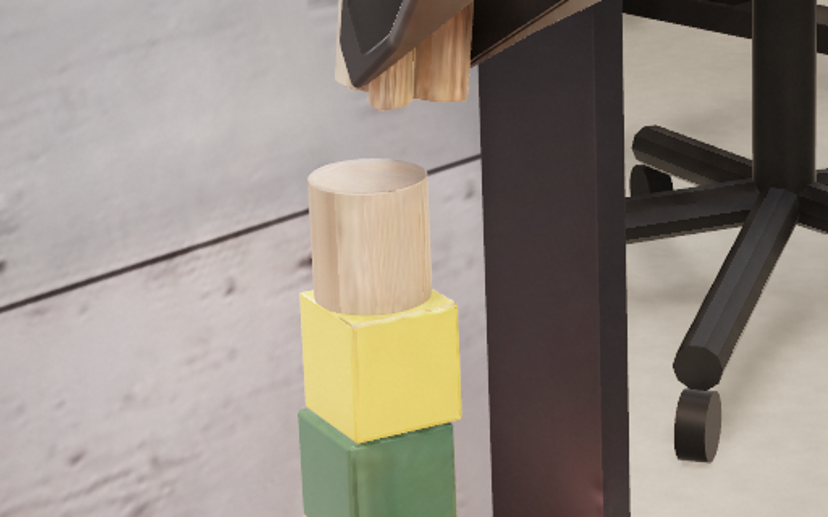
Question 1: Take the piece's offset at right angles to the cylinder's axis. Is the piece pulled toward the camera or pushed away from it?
pushed
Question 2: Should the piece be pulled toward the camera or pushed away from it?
pulled
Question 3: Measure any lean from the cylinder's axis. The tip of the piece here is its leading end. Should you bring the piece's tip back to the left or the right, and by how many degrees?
The right, 5°
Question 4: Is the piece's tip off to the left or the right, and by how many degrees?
The left, 5°
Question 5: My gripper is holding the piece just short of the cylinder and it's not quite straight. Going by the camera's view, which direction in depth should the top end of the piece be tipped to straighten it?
Away from the camera
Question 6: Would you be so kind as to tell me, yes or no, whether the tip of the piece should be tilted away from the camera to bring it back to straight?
No
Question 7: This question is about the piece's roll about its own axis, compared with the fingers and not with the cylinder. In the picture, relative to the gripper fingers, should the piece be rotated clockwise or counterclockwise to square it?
It should be rotated counterclockwise.
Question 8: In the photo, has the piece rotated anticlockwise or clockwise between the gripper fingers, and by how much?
It has rotated 5° clockwise between the fingers.
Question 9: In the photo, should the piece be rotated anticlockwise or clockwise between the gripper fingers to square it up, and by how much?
It should be rotated 5° anticlockwise between the fingers.
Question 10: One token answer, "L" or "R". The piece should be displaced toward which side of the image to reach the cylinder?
L
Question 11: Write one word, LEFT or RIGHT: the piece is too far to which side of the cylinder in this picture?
RIGHT
